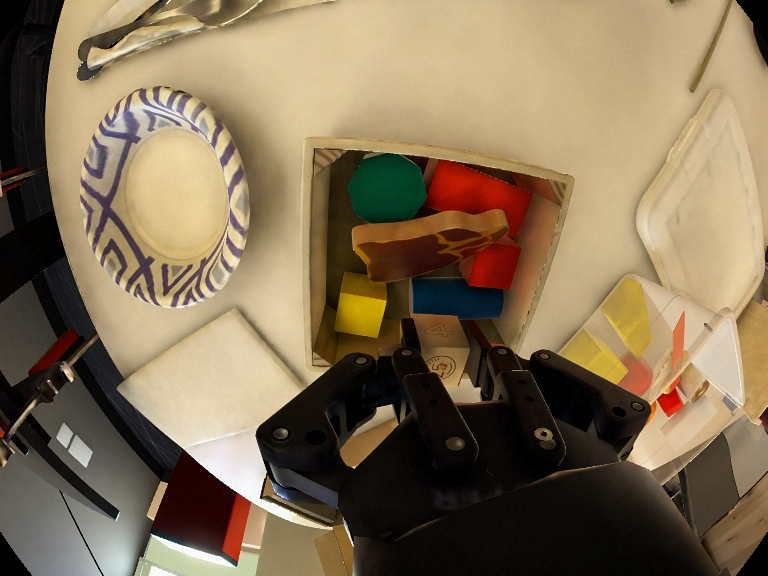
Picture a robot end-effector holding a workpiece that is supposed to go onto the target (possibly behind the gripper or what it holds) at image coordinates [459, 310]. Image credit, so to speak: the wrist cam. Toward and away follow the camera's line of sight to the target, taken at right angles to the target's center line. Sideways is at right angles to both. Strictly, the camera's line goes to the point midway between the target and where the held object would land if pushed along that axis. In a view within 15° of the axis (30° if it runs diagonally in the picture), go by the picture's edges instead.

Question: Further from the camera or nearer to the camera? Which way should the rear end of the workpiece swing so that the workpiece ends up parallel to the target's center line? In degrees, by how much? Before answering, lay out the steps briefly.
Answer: Leading end at [429, 334]
20 mm back along its center line: [434, 356]
If it were straight, that would be at [434, 355]
The difference has a component of 0.7 px further from the camera
At about 1.37 px/mm, that's 0.7 / 1.37 = 0.5 mm
Its rear end leans asin(0.5 / 20) = 1° that way, so its leading end points nearer to the camera
Answer: nearer, 1°

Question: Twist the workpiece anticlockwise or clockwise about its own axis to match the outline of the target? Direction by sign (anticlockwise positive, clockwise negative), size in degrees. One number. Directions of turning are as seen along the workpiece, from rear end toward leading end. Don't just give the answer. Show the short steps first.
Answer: Across its leading end, its midline runs from [404, 332] to [452, 335]
Matched to the target, that would run from [404, 335] to [453, 332]
So it's rolled about 6° clockwise
Answer: +6

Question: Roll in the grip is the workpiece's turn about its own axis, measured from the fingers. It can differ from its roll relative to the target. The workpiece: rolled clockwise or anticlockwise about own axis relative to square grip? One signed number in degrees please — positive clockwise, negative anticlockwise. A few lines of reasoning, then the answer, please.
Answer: Across its leading end, its midline runs from [404, 332] to [452, 335]
Square in the fingers, that would run from [404, 334] to [453, 333]
So it's rolled about 5° clockwise
Answer: +5

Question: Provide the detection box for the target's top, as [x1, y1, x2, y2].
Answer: [412, 301, 504, 318]

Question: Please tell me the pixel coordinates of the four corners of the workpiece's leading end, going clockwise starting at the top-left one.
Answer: [408, 312], [458, 315], [447, 352], [401, 351]

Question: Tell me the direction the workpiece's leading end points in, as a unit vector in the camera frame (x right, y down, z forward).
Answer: [-0.04, -0.49, 0.87]

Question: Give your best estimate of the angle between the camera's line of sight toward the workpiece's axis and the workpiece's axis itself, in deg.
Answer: 39°

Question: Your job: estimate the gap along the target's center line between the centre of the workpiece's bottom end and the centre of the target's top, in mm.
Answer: 18.5 mm

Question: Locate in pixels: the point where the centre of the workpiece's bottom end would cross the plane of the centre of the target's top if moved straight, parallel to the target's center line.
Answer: [425, 317]
